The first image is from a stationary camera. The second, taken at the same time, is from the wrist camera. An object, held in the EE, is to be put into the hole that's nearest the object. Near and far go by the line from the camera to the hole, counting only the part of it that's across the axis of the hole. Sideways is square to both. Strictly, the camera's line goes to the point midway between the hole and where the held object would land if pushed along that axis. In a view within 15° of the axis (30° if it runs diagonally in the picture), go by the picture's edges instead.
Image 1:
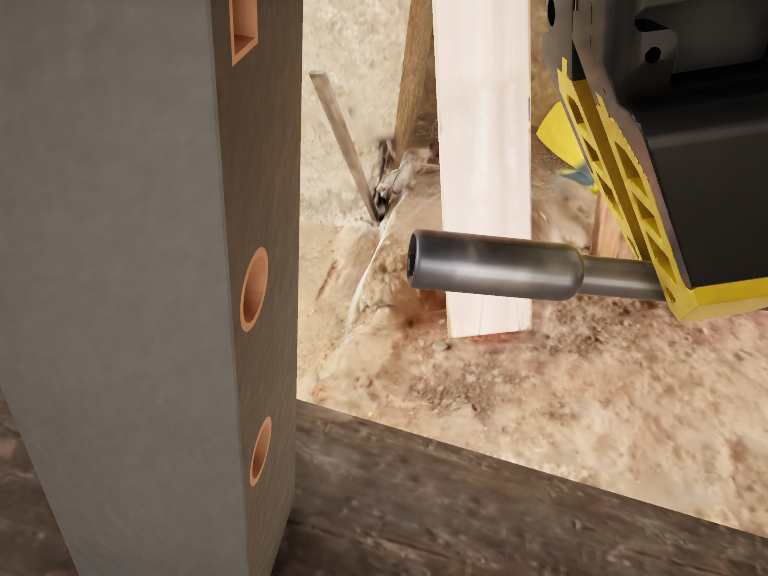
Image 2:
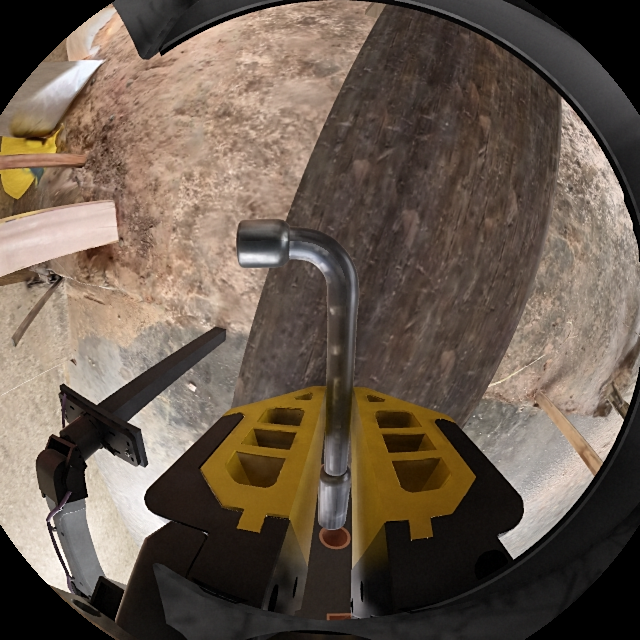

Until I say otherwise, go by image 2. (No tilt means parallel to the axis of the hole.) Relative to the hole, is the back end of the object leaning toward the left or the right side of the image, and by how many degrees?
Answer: Toward the left side, 12 degrees
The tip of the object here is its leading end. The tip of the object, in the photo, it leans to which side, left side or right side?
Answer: right
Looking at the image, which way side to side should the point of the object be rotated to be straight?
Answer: Left
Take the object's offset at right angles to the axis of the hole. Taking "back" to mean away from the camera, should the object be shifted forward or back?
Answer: back
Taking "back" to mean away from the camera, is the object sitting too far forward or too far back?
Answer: too far forward
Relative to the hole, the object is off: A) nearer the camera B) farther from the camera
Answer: A
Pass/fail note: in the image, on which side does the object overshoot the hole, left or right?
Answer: Left
